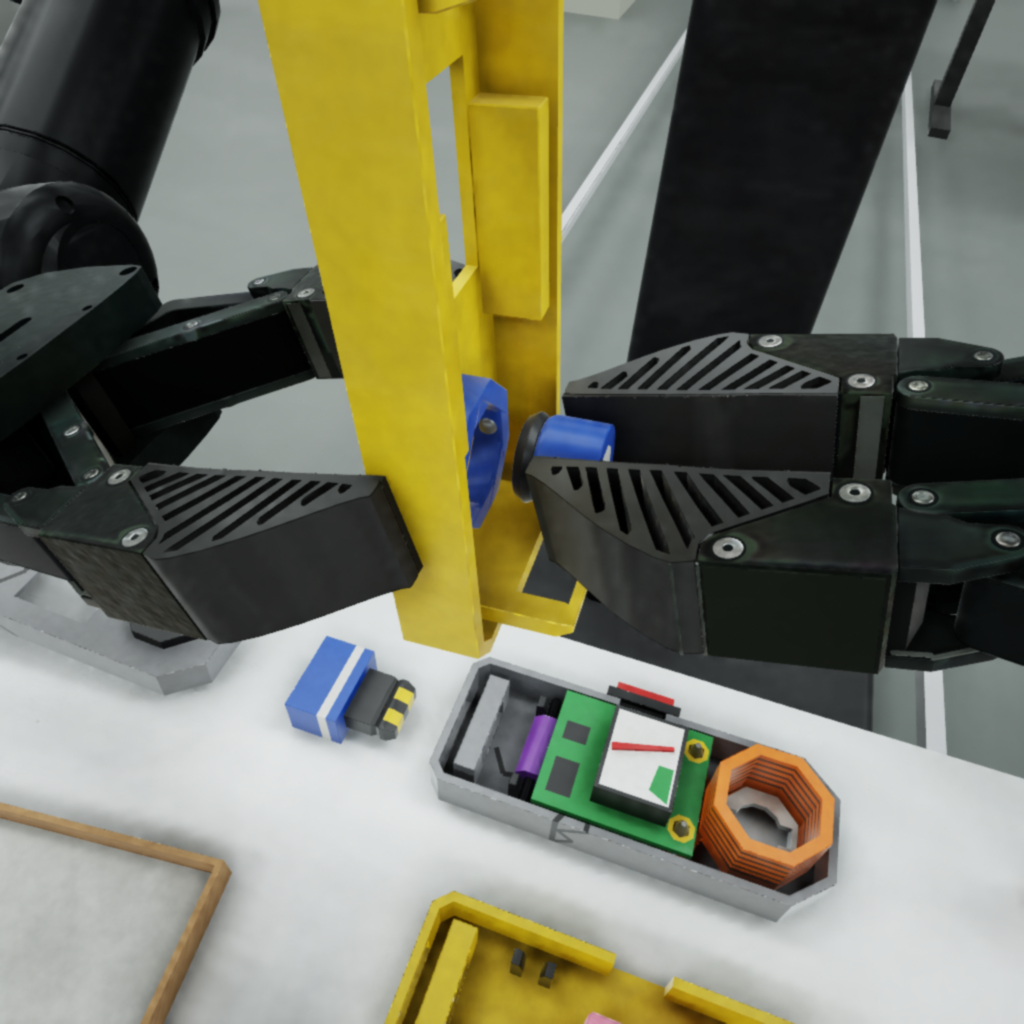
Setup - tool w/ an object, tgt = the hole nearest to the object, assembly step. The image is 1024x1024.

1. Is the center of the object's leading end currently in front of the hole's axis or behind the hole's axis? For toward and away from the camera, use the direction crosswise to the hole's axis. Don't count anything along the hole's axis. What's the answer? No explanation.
in front

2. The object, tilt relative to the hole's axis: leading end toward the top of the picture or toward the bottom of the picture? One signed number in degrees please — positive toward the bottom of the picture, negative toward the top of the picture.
-1

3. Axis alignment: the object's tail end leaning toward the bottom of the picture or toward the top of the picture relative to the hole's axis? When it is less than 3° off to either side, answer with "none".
none
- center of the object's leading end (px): (524, 455)
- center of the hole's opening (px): (485, 457)
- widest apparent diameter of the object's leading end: 88 px
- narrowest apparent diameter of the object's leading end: 21 px
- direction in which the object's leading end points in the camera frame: [-0.95, -0.21, 0.24]

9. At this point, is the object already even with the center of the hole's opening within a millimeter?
no
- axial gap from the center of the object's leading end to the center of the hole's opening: 10.3 mm
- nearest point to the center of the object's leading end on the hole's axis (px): (525, 464)
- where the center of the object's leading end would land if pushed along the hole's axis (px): (483, 448)
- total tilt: 1°
